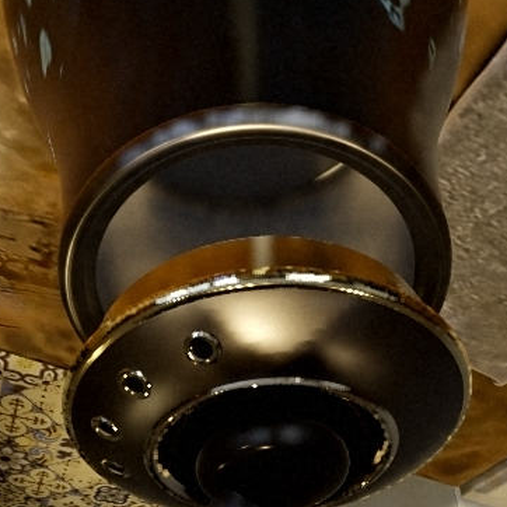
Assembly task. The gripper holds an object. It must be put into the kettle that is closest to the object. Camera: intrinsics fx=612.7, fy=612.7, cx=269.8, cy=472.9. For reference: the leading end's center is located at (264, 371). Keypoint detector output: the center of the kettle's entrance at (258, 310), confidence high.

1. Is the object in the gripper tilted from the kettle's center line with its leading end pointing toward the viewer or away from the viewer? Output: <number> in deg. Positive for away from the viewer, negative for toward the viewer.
-1
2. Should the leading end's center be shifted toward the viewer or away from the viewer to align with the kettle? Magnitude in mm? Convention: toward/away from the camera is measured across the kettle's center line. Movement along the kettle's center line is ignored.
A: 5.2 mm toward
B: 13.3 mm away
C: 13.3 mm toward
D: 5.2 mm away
D
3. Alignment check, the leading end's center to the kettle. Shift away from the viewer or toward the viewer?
Away
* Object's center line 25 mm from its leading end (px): (273, 473)
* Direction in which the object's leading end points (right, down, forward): [-0.07, -0.86, 0.50]
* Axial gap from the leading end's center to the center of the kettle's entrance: 23.4 mm
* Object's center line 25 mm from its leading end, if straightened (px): (271, 472)
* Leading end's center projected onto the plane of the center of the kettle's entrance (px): (259, 293)
